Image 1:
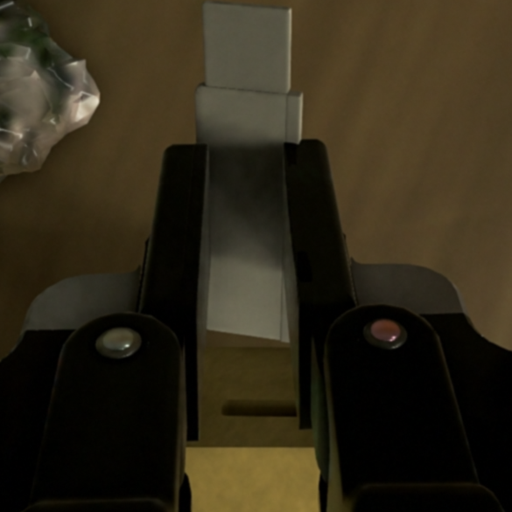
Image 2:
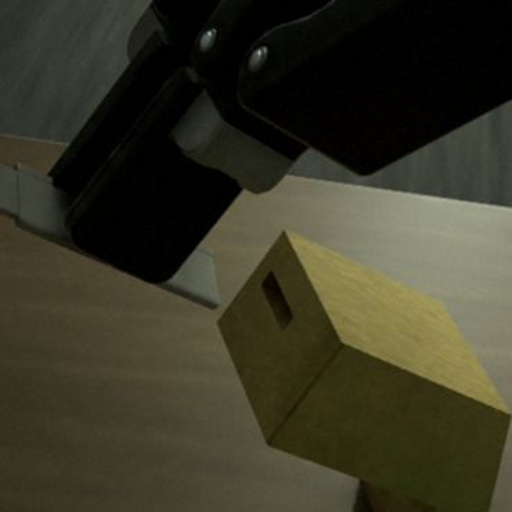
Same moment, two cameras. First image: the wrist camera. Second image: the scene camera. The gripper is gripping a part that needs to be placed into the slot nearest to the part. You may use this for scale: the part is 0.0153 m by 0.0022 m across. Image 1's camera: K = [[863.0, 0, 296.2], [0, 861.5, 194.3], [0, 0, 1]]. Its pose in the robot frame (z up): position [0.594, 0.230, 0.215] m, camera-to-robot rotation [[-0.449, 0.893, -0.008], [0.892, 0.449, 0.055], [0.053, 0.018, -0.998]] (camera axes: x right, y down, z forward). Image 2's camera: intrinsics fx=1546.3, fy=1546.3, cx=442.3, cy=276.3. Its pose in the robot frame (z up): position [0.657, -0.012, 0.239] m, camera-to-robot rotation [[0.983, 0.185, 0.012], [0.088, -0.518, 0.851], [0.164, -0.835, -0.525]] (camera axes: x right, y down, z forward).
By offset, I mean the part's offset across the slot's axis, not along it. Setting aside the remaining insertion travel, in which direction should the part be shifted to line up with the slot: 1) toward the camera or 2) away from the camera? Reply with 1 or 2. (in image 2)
2

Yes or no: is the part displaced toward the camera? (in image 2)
Yes

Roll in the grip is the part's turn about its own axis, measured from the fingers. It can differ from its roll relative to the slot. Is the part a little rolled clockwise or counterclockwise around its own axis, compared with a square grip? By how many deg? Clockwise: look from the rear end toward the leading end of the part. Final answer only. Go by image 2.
Clockwise, 15°

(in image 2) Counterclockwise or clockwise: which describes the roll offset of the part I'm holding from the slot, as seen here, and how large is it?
Clockwise, 13°.

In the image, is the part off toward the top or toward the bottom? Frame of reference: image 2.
Bottom

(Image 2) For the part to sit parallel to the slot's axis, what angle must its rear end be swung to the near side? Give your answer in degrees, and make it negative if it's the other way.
-1
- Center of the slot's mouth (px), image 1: [270, 408]
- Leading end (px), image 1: [247, 332]
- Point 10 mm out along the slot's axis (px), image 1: [272, 364]
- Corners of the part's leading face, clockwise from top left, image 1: [205, 322], [294, 335], [291, 343], [201, 330]
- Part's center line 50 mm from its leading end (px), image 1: [247, 46]
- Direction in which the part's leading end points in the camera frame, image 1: [-0.03, 0.86, 0.51]
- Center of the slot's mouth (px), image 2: [277, 300]
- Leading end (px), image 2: [214, 280]
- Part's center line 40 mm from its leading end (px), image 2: [34, 202]
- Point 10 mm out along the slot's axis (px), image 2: [237, 283]
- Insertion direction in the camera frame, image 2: [0.73, 0.35, 0.58]
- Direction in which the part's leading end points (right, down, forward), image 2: [0.72, 0.35, 0.60]
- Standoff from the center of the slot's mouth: 17 mm
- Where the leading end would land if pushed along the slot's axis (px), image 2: [283, 310]
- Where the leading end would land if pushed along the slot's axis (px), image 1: [246, 409]
